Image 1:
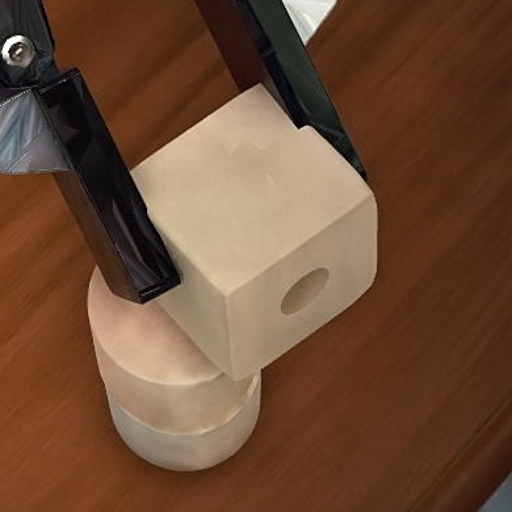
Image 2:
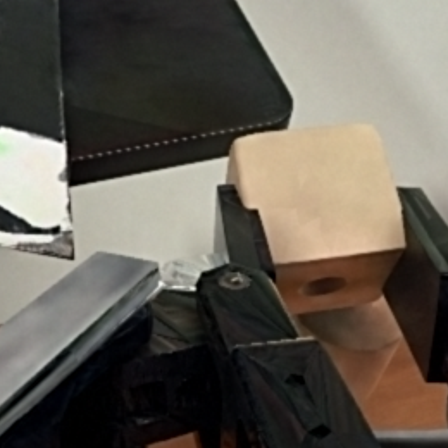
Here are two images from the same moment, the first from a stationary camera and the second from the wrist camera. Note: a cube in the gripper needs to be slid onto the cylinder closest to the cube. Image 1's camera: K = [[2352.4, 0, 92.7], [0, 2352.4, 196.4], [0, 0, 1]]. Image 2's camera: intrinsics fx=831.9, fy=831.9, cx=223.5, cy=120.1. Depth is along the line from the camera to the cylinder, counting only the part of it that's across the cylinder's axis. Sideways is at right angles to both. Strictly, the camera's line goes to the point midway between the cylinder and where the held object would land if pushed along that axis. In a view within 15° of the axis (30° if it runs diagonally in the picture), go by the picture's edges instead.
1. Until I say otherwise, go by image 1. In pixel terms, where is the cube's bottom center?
[253, 281]
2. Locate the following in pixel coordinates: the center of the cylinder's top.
[173, 300]
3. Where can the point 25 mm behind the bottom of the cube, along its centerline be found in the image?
[246, 200]
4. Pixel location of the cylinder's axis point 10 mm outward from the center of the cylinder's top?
[172, 283]
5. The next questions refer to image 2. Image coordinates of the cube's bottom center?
[298, 251]
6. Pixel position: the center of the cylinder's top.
[349, 291]
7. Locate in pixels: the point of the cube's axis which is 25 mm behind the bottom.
[316, 200]
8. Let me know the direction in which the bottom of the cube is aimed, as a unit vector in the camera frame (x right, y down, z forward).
[-0.06, 0.53, 0.85]
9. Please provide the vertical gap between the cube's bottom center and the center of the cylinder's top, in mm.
6.5 mm
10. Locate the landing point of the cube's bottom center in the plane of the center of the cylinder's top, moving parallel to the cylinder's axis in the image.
[293, 269]
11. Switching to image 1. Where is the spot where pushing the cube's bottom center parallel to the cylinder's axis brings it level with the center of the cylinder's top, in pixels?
[253, 292]
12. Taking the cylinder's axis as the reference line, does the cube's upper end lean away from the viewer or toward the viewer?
away
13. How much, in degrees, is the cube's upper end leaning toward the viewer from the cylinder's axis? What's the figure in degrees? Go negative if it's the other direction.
-12.8
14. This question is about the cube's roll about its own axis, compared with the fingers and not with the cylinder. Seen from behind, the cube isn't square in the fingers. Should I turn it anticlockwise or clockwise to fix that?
clockwise
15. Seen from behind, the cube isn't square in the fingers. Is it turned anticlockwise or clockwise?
anticlockwise
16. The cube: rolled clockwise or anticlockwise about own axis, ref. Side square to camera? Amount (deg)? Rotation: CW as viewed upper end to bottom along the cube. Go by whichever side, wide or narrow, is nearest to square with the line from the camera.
anticlockwise, 34.3 degrees
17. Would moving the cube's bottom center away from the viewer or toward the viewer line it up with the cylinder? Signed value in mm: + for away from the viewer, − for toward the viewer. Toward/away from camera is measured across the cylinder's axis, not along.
-1.6
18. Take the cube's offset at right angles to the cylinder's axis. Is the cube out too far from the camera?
Yes
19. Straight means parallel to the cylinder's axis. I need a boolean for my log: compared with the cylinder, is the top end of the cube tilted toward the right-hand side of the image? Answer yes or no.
no
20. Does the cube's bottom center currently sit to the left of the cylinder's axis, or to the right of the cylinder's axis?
right
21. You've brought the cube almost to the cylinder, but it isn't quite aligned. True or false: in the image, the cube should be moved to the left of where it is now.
True
